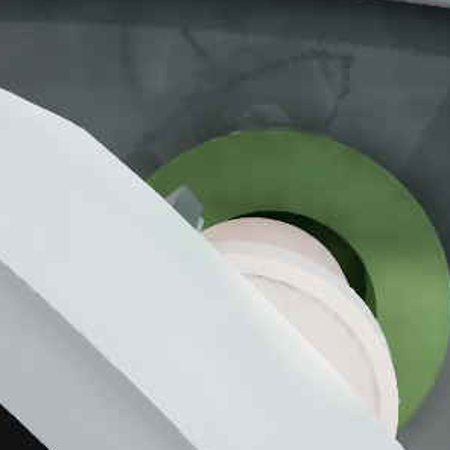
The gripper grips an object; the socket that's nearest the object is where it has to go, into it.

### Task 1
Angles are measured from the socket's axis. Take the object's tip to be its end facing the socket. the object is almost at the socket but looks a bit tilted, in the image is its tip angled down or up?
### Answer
its tip is angled up.

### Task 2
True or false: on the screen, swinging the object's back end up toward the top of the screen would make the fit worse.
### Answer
False

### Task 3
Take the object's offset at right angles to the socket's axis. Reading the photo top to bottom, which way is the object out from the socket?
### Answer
Toward the top

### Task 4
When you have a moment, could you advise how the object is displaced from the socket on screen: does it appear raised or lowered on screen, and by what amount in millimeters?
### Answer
Raised, 3.2 mm

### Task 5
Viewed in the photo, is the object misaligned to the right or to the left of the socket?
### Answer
Left

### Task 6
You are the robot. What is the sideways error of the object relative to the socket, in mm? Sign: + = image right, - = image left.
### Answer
-3.6 mm

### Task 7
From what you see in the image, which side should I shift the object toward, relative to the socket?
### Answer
The right
